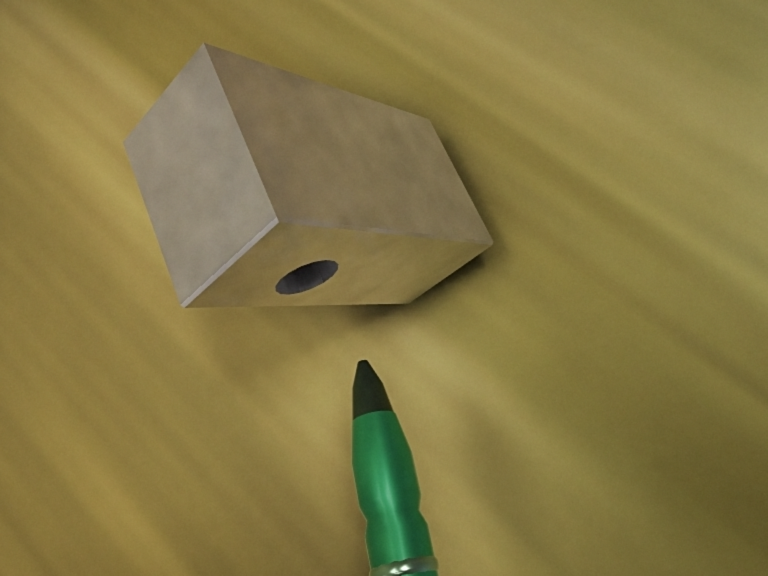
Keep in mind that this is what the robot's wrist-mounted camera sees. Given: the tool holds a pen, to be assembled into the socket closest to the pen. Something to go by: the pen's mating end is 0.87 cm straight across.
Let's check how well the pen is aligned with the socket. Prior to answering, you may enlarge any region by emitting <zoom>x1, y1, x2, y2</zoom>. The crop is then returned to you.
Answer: <zoom>110, 106, 580, 576</zoom>
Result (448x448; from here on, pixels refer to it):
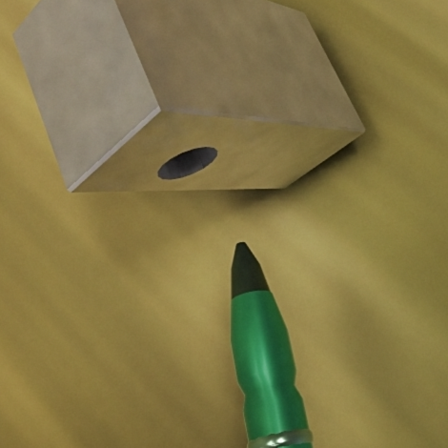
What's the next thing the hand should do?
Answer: Swing the pen's rear end 11° to the right and 8° away from the viewer, pivoting on its leading end. Move the pen 3 mm to the left and 2 mm toward the viewer. Then push it straight in.
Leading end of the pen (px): (240,243)
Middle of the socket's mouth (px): (187,163)
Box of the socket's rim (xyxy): [157, 146, 217, 179]
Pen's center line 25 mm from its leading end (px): (272,405)
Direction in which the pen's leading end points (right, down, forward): [-0.20, -0.87, 0.45]
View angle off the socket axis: 69°
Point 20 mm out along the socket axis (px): (235,275)
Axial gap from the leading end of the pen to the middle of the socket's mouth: 15 mm
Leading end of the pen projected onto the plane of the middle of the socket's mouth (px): (205,161)
